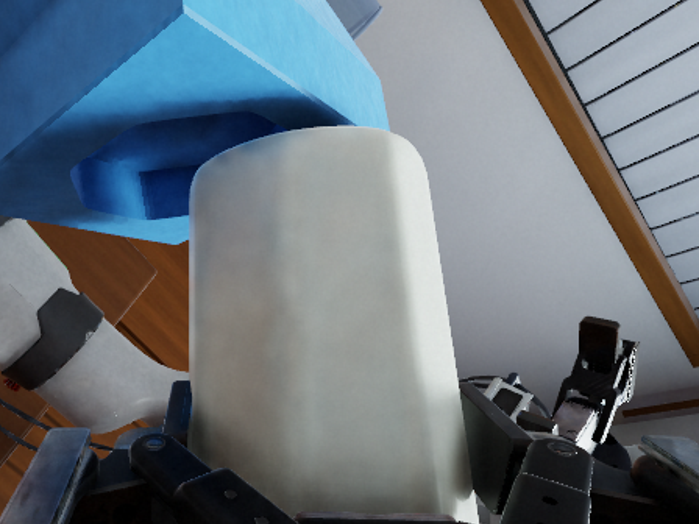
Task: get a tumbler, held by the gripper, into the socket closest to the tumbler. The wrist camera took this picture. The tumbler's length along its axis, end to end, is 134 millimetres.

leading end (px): (298, 168)
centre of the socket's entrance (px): (187, 177)
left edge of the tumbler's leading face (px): (192, 181)
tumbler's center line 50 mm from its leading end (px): (309, 333)
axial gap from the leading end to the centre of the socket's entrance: 5 mm
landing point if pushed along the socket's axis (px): (295, 153)
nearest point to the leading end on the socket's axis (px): (189, 191)

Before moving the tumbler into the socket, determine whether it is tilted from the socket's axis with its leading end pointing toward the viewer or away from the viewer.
toward

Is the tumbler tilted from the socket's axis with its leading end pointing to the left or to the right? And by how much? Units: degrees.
right, 6°

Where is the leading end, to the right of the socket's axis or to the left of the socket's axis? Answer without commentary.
right

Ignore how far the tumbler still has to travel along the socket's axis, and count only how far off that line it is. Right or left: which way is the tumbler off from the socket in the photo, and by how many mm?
Right, 34 mm
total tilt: 7°
